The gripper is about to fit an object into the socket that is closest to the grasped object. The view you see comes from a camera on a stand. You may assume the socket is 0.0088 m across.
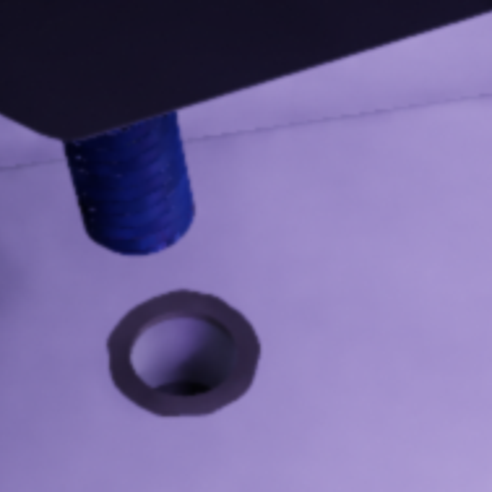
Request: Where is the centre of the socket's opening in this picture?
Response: [183, 353]

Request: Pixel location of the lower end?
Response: [139, 218]

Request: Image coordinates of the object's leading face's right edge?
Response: [195, 211]

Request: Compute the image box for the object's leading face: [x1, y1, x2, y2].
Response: [85, 176, 194, 260]

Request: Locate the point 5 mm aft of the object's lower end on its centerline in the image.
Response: [128, 171]

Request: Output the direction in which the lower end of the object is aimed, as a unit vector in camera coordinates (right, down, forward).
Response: [0.19, 0.56, 0.81]

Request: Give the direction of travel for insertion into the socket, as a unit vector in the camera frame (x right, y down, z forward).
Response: [0.05, 0.56, 0.83]

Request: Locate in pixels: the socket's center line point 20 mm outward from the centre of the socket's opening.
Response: [184, 187]

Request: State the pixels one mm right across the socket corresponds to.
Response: 12.1

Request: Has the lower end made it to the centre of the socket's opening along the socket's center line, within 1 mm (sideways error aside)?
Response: no

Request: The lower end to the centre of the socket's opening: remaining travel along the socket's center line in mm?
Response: 19.2 mm

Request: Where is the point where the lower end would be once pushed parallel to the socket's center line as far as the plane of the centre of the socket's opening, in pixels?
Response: [143, 374]

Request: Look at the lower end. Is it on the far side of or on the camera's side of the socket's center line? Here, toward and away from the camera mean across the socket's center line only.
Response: camera's side

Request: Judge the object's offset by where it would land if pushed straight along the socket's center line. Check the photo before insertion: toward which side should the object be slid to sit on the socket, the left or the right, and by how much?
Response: The right, 3.3 mm

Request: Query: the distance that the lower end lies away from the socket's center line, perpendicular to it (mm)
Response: 3.9
